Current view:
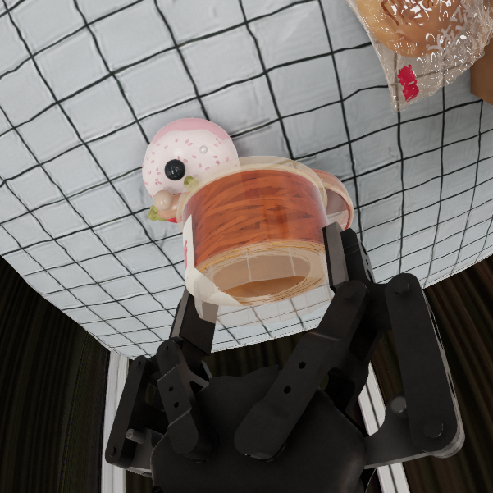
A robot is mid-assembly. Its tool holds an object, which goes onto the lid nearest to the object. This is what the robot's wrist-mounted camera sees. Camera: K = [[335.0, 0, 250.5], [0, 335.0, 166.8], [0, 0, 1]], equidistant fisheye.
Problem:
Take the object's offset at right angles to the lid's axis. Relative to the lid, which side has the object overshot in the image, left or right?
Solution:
Left
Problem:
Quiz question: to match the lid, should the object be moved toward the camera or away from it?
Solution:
Away from it
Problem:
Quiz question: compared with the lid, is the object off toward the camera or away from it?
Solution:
Toward it
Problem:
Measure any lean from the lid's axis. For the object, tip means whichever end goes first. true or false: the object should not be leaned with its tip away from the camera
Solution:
false
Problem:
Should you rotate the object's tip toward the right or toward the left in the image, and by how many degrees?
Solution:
Toward the left, 2°
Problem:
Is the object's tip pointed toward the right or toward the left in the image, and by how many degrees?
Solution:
Toward the right, 2°
